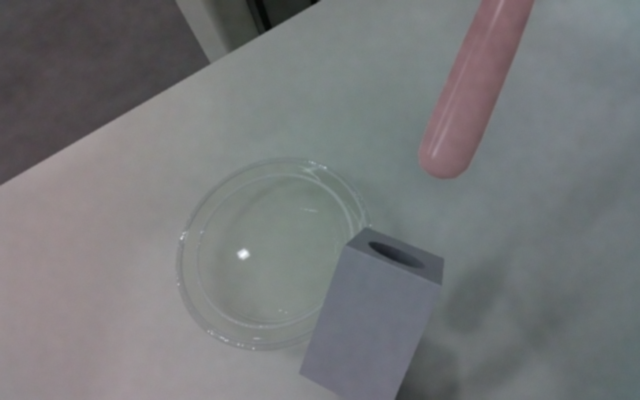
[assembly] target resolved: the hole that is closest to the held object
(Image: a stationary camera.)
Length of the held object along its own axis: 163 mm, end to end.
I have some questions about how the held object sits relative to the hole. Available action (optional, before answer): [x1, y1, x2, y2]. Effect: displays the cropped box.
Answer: [220, 0, 580, 360]
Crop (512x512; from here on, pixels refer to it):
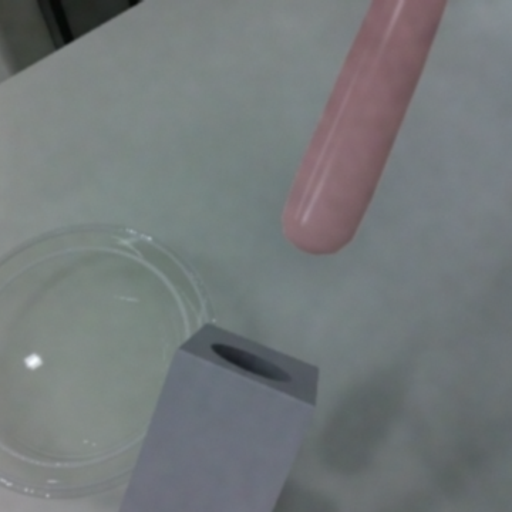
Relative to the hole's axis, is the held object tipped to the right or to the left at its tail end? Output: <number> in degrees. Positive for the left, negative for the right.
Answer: -1
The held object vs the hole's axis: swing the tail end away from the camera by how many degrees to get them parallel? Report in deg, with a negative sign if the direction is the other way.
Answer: -13
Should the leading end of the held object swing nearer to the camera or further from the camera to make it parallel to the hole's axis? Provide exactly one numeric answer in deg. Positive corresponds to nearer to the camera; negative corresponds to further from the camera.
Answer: -13
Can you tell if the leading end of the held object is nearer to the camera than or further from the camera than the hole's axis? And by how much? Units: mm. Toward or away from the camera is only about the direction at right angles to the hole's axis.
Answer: 6 mm further
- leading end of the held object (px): x=306, y=252
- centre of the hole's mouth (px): x=250, y=362
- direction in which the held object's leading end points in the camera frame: [-0.38, 0.93, 0.02]
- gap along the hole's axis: 23 mm
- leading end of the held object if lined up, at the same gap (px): x=293, y=250
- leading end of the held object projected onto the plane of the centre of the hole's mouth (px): x=264, y=359
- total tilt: 13 deg
